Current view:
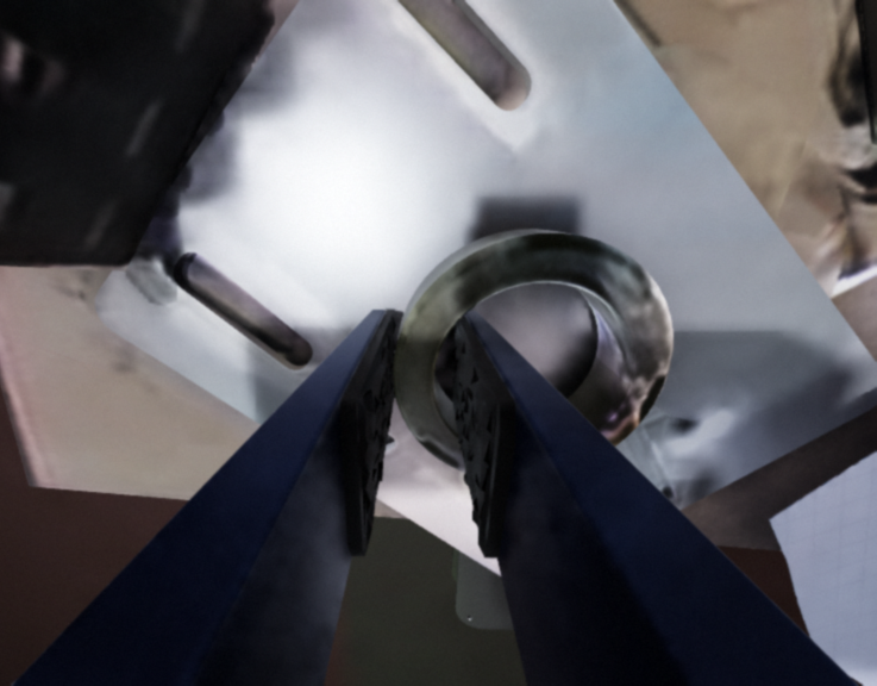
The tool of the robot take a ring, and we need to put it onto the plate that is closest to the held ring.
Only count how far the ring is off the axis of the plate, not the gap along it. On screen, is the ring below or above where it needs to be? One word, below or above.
below
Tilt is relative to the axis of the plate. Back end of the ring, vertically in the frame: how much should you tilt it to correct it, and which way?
6°, up
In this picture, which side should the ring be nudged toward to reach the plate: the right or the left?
It should be nudged toward the left.
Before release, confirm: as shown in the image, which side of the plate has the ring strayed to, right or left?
Right
